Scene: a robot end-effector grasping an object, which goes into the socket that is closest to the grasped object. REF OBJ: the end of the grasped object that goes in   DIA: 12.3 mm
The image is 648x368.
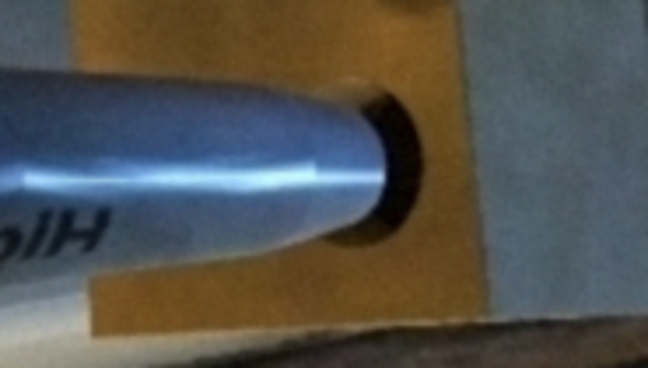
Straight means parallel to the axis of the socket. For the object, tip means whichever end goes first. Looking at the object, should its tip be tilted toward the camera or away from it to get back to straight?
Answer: toward
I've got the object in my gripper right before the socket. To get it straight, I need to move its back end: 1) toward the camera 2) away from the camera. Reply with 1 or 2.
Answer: 2
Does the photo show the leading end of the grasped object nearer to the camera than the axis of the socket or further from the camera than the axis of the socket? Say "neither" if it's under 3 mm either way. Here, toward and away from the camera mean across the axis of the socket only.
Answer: Nearer
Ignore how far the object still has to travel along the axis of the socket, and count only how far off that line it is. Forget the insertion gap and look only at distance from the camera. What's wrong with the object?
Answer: Too close to the camera.
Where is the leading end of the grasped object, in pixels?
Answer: (335, 165)
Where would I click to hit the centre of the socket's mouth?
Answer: (350, 162)
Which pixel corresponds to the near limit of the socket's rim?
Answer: (423, 165)
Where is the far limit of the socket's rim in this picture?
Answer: (281, 159)
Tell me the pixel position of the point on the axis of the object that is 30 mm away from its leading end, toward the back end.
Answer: (88, 172)
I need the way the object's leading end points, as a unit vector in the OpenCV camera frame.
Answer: [0.69, 0.10, 0.72]
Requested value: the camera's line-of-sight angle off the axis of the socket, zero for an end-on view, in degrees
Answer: 34 degrees
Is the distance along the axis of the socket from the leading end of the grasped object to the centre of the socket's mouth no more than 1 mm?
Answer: No
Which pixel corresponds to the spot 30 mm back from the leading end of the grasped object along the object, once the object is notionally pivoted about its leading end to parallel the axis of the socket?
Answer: (77, 153)
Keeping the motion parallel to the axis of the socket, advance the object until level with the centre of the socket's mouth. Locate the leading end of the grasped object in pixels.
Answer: (426, 169)
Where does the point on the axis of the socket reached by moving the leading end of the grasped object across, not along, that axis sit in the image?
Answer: (258, 158)
